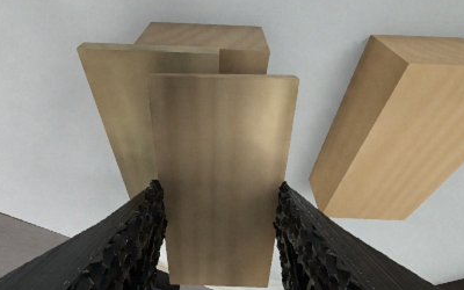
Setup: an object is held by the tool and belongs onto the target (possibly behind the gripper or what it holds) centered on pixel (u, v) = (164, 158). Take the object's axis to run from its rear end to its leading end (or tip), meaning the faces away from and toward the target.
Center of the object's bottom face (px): (220, 195)
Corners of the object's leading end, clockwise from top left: (150, 72), (295, 74), (266, 277), (171, 273)
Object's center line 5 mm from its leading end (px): (220, 203)
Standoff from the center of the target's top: 17.6 mm
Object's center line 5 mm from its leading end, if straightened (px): (220, 206)
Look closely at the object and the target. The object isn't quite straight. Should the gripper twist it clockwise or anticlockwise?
clockwise
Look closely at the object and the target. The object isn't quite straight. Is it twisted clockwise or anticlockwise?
anticlockwise
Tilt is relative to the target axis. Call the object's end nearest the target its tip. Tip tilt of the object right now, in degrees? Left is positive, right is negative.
-2.8°
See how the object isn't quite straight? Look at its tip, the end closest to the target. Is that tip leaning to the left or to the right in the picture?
Right
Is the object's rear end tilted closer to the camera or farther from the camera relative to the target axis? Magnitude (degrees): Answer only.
16.0° closer
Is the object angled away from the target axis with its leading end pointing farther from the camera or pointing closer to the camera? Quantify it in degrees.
16.0° farther
